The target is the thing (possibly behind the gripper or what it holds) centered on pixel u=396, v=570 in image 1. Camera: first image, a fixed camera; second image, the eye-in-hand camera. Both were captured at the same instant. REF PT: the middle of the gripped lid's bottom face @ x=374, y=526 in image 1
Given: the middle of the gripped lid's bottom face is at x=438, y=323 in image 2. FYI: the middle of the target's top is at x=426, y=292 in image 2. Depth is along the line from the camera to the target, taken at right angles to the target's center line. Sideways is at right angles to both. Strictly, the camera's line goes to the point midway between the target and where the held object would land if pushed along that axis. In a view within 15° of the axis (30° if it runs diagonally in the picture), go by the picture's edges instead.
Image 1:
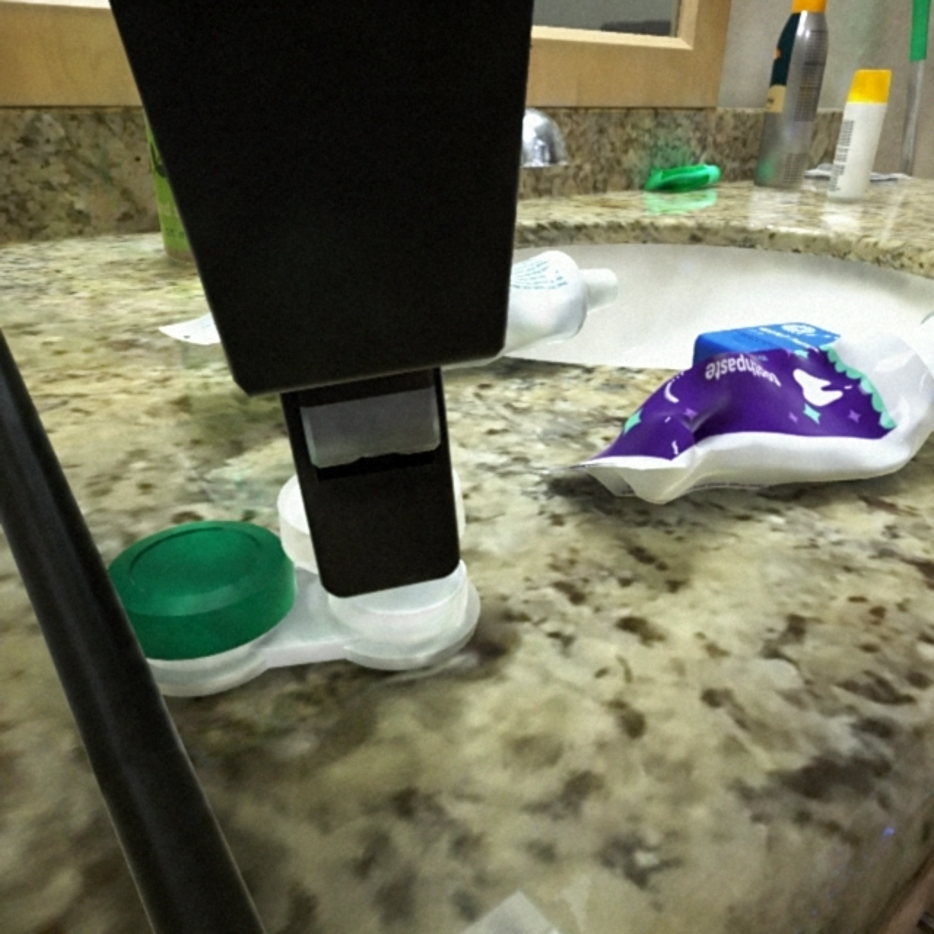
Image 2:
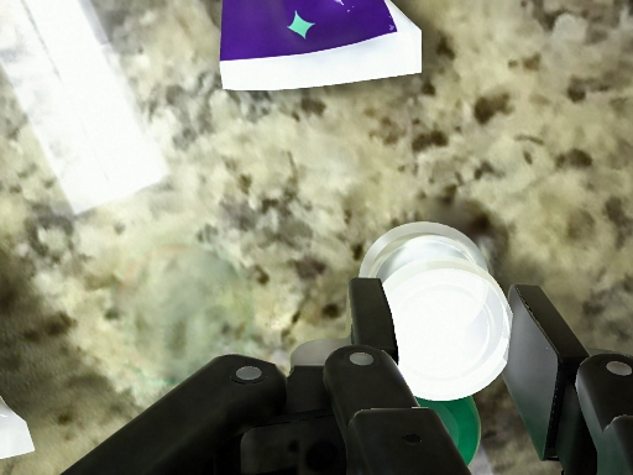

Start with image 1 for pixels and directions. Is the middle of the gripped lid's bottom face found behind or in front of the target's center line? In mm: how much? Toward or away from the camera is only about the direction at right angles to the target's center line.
2.2 mm in front

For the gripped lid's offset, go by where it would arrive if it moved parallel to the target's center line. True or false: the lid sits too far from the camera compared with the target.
False

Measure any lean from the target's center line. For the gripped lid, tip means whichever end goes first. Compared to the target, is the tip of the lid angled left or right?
Right.

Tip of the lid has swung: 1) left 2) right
2

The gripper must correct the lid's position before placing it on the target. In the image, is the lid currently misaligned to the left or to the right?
To the left

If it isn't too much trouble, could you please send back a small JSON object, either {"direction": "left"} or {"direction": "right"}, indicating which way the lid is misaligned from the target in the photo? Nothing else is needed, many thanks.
{"direction": "left"}

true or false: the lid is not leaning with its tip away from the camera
false

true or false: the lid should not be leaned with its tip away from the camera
true
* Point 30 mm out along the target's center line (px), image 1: x=392, y=420
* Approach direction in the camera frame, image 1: [-0.01, 0.90, 0.43]
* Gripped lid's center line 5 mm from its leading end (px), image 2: x=442, y=331
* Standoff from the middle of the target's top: 11.0 mm
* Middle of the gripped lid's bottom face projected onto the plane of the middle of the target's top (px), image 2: x=433, y=308
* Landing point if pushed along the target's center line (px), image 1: x=376, y=578
